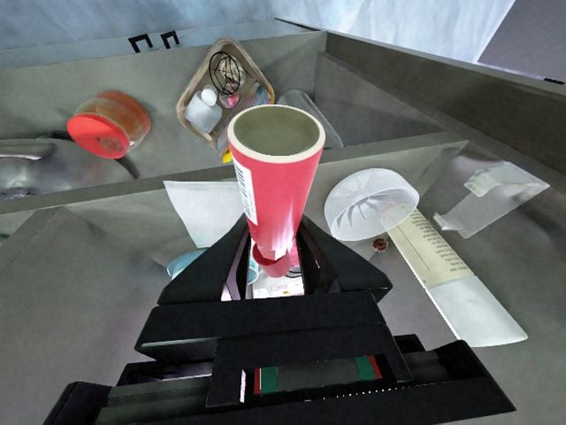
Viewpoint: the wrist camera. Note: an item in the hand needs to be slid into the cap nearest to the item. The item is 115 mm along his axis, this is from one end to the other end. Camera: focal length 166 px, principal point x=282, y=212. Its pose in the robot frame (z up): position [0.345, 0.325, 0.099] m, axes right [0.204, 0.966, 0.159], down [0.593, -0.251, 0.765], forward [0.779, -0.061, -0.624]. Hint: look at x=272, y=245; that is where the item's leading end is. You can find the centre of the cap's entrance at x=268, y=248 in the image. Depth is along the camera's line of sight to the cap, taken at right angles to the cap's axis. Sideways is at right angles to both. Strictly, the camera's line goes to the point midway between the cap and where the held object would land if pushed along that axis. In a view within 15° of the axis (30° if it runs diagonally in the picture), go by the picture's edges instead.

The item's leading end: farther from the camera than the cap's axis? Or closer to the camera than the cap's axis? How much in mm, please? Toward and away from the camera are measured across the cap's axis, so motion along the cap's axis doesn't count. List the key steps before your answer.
Leading end at x=272, y=245, cap at x=268, y=248
Gap along the axis ≈ 5.4 mm
Pushed straight in, it lands at x=274, y=248
Its miss has a component of 2.5 px closer to the camera
Scale that way ≈ 0.89 px/mm
Offset = 2.5 / 0.89 = 2.8 mm
=> 2.8 mm closer
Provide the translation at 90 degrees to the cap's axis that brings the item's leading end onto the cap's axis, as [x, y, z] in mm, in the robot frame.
[0.0, -5.4, -1.1]
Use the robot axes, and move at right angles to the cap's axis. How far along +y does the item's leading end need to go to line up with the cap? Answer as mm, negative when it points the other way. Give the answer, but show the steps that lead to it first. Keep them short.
Move right ≈ -4.8 mm, along [0.01, 0.94, -0.34]
Move farther from the camera ≈ 2.8 mm, along [0.04, -0.34, -0.94]
y: -4.8 × 0.94 + 2.8 × -0.34 = -5.5 mm
=> -5.5
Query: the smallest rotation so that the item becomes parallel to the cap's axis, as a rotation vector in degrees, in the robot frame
[-1, -10, 14]
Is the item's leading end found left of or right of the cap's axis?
Right
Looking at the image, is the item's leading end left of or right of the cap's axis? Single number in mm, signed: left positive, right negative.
-4.8
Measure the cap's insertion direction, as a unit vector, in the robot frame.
[1.00, 0.00, 0.04]
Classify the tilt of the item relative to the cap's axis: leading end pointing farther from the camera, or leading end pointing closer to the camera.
Farther
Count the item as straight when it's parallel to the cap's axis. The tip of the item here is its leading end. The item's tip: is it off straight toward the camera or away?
Away, by 14°.
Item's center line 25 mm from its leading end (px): x=273, y=234
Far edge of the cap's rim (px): x=262, y=236
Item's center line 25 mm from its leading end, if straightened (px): x=265, y=231
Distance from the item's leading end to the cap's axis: 5.5 mm
